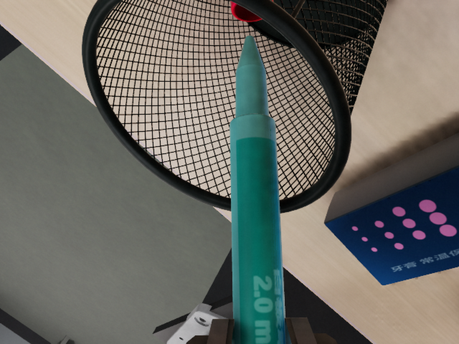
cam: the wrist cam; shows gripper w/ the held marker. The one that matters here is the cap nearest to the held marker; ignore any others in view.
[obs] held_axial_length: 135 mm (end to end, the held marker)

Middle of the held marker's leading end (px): (249, 37)
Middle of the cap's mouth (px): (252, 9)
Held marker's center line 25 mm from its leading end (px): (251, 97)
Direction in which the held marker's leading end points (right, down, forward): [-0.02, -0.95, 0.32]
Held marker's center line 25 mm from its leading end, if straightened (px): (256, 96)
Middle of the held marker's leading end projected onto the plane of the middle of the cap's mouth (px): (246, 9)
